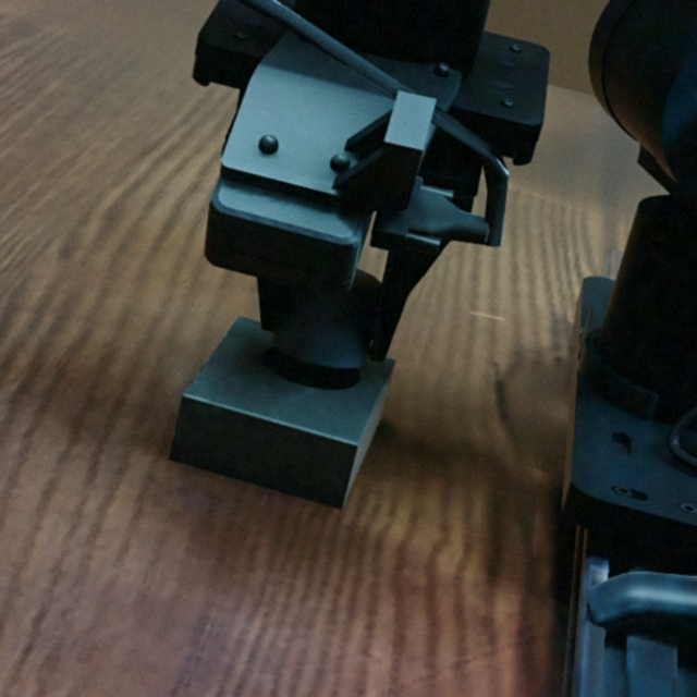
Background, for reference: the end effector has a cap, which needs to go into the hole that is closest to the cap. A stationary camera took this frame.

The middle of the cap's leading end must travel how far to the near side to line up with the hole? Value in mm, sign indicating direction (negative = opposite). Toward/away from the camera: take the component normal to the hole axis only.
2

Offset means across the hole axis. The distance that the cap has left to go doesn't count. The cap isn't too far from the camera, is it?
Yes, it is.

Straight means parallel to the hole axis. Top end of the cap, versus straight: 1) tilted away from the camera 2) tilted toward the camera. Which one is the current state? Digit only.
1

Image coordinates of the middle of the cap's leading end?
(318,350)

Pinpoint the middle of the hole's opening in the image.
(311,367)

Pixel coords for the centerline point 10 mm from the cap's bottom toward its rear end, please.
(325,321)

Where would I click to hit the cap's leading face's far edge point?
(322,336)

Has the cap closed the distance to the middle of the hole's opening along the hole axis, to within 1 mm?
no

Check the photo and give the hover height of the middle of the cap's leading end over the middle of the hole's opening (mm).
6

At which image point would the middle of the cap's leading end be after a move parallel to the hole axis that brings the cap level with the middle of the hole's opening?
(315,365)
